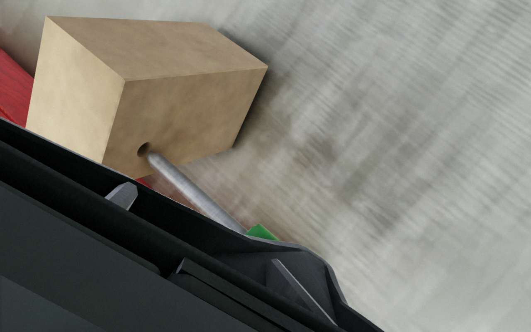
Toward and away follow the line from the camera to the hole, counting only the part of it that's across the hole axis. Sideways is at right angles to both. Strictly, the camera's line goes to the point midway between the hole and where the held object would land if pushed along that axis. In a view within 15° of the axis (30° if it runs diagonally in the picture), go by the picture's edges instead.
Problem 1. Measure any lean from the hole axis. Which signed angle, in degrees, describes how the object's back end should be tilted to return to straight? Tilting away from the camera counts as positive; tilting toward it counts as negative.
-3°

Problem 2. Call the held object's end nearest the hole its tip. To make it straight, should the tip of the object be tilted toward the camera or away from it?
The tip should be tilted 3° away from the camera.

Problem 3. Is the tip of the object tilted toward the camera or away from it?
toward

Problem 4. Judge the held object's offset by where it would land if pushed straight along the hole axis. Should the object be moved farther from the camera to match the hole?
No

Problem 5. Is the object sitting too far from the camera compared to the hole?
Yes
